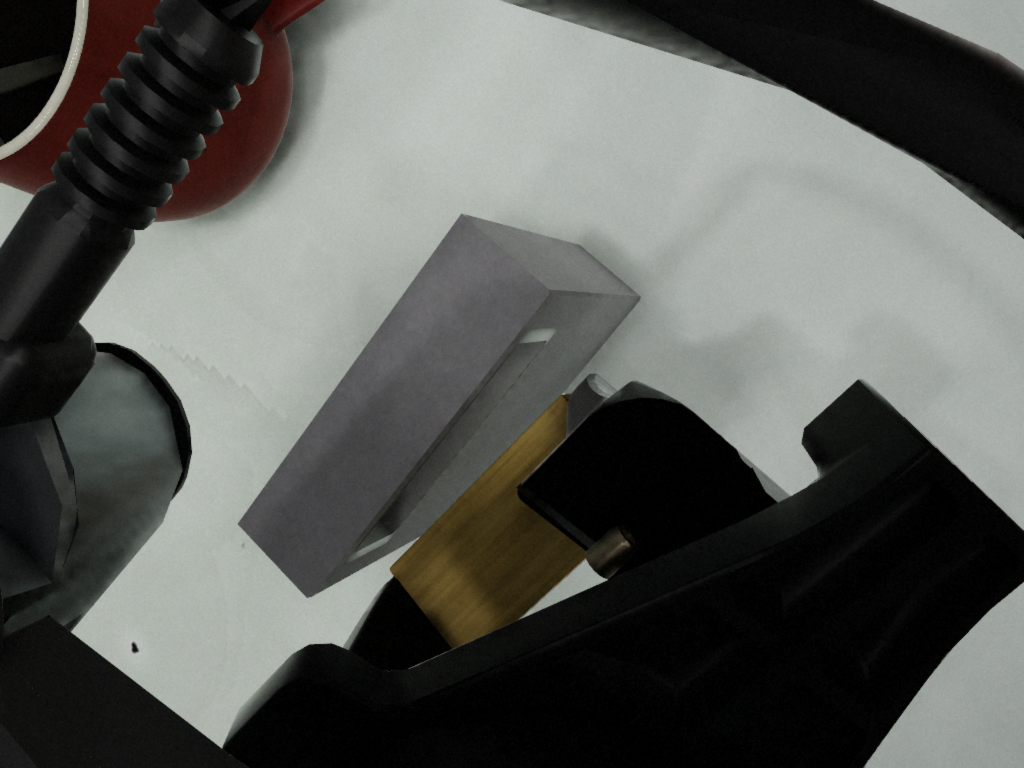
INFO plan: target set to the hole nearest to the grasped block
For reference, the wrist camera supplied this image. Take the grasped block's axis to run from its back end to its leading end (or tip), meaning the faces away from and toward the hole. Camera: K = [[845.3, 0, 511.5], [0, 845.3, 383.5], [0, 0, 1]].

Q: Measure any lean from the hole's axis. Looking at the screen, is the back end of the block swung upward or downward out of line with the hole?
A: downward

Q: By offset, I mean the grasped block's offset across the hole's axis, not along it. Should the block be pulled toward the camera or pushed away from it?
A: pulled
